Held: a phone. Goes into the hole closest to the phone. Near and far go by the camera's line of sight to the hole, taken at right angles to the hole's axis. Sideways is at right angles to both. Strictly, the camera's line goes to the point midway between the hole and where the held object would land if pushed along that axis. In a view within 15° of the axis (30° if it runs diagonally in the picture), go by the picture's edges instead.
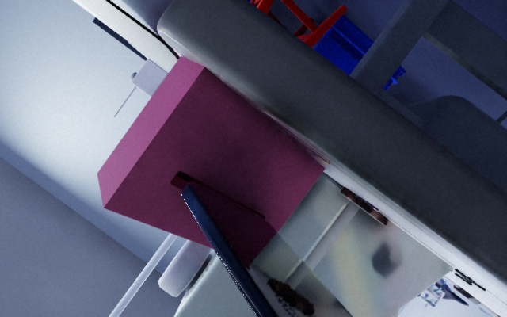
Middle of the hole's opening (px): (223, 202)
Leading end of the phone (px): (225, 204)
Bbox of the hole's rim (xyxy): [168, 169, 266, 227]
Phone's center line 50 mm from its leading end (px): (263, 251)
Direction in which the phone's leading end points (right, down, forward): [-0.50, -0.43, 0.76]
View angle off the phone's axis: 43°
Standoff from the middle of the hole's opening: 3.0 mm
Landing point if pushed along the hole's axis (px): (223, 201)

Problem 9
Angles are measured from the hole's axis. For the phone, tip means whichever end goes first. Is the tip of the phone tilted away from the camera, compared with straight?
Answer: No

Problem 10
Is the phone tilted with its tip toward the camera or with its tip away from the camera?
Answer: It's tilted 3° with its tip toward the camera.

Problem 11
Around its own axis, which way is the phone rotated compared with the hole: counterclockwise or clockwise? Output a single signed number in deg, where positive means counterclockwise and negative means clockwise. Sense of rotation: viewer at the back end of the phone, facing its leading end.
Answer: 0
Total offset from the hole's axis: 0.3 mm
